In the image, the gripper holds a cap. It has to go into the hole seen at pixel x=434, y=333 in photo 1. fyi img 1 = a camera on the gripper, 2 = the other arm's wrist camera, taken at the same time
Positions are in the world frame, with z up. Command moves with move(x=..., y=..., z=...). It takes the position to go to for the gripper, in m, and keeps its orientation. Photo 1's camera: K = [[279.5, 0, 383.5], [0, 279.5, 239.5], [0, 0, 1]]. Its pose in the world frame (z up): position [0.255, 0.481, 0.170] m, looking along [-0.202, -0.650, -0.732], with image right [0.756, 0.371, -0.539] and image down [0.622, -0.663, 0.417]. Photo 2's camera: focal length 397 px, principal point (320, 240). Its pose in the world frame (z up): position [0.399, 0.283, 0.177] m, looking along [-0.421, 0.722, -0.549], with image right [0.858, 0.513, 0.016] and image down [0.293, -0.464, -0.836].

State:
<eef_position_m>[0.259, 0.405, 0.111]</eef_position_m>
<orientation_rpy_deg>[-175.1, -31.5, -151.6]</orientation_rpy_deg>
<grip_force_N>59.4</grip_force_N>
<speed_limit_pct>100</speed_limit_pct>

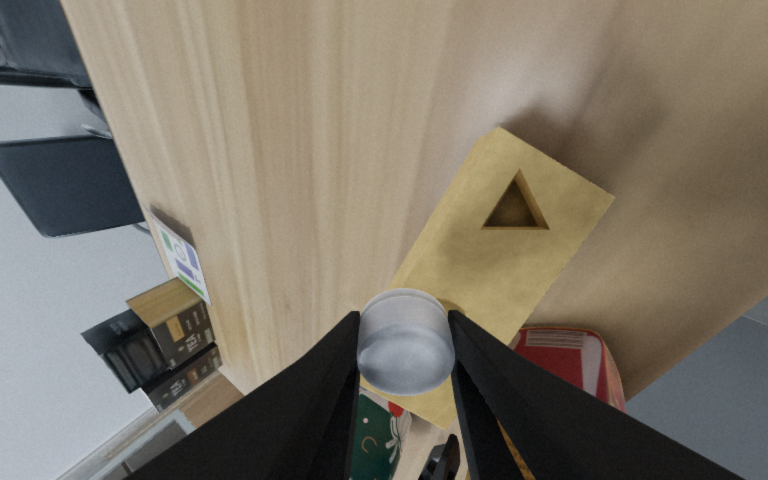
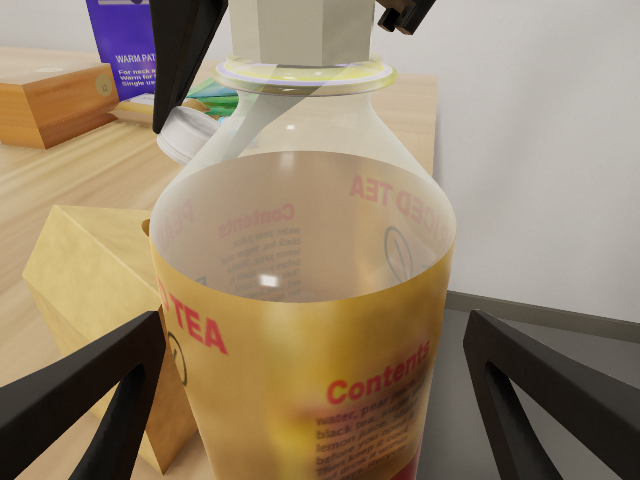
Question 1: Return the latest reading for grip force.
59.4 N

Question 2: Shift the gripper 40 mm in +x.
move(x=0.299, y=0.405, z=0.111)
